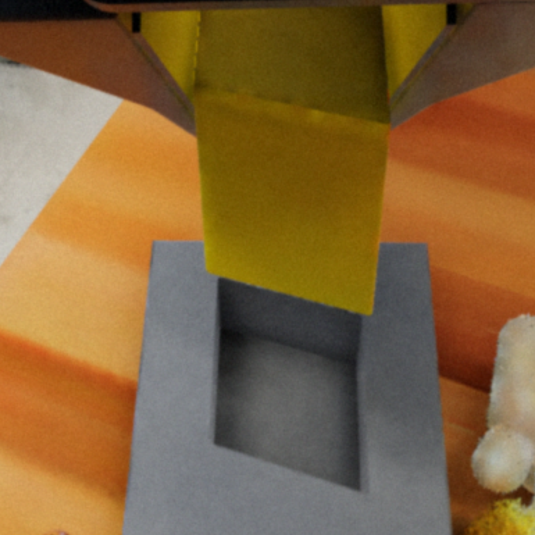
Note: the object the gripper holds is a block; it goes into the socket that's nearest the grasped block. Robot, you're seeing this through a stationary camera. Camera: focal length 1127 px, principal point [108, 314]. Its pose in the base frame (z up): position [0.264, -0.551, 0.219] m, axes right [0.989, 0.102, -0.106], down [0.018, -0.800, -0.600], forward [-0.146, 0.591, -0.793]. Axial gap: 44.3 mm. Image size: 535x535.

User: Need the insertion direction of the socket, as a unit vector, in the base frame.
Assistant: [0.00, 0.00, -1.00]
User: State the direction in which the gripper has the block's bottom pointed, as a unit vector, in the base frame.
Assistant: [0.01, -0.05, -1.00]
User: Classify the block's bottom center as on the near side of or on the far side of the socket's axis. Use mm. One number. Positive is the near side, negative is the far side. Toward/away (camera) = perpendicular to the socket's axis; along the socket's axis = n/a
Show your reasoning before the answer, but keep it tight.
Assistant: Bottom at [287, 211], socket at [287, 377]
Gap along the axis ≈ 44.3 mm
Pushed straight in, it lands at [283, 355]
Its miss has a component of 21.2 px to the far side
Scale that way ≈ 4.04 px/mm
Offset = 21.2 / 4.04 = 5.2 mm
Answer: -5.2
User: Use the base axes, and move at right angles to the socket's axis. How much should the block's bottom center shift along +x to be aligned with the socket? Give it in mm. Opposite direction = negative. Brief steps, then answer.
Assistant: Move right ≈ 1.1 mm, along [1.00, -0.02, 0.00]
Move to the far side ≈ -5.2 mm, along [0.02, 1.00, 0.00]
x: 1.1 × 1.0 + -5.2 × 0.02 = 1.0 mm
Answer: 1.0
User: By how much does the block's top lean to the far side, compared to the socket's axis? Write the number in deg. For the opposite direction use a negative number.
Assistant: 3
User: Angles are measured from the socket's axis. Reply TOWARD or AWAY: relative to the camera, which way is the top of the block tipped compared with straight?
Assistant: AWAY
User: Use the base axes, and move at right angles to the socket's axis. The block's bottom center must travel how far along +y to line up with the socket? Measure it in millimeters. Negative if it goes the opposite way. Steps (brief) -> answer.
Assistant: Move right ≈ 1.1 mm, along [1.00, -0.02, 0.00]
Move to the far side ≈ -5.2 mm, along [0.02, 1.00, 0.00]
y: 1.1 × -0.02 + -5.2 × 1.0 = -5.2 mm
Answer: -5.2
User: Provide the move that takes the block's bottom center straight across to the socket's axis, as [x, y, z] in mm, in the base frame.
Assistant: [1.0, -5.3, 0.0]
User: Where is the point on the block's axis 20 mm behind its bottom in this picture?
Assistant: [288, 123]
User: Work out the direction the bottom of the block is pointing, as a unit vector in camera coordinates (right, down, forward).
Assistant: [0.11, 0.64, 0.76]
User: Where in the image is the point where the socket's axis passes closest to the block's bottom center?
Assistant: [293, 233]
